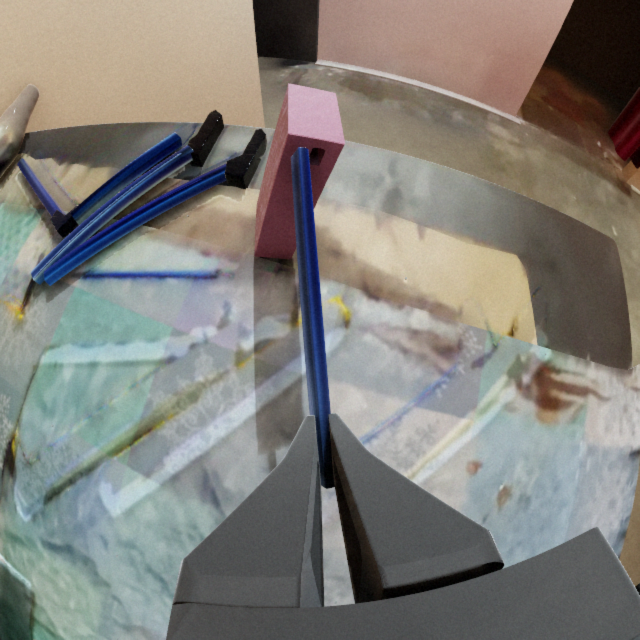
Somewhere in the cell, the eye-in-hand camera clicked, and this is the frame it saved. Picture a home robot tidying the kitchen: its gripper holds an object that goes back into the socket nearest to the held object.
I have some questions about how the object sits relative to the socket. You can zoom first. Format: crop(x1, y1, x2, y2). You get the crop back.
crop(210, 90, 360, 240)
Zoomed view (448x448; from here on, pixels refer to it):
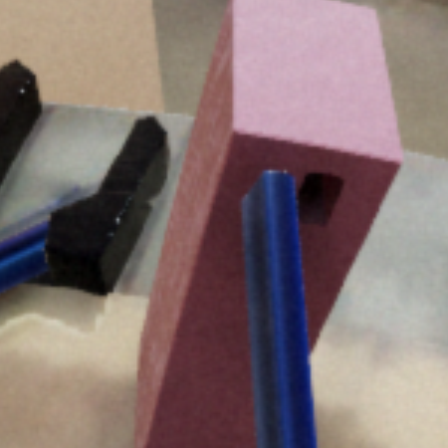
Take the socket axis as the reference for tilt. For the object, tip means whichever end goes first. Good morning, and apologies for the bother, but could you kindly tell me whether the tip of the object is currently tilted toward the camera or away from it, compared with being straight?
Toward
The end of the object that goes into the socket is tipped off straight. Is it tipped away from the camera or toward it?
toward
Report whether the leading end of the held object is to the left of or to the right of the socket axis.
left
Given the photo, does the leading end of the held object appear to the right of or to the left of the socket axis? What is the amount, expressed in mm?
left, 7 mm
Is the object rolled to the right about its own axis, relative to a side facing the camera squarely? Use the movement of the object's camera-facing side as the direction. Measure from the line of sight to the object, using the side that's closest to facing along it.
yes
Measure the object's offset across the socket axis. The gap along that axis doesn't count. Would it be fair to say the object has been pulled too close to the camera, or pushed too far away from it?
pulled
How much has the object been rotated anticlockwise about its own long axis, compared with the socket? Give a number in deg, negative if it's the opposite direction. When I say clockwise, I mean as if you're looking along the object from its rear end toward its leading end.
-9
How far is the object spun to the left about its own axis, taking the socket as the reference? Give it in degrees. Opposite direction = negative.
-9
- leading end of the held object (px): (267, 188)
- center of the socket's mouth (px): (317, 199)
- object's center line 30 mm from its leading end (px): (282, 383)
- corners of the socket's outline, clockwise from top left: (307, 170), (347, 177), (326, 226), (287, 220)
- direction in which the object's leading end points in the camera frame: [-0.08, -0.99, 0.10]
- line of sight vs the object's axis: 55°
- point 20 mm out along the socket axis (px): (325, 298)
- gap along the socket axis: 5 mm
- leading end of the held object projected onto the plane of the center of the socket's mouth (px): (266, 167)
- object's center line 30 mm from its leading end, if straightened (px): (273, 353)
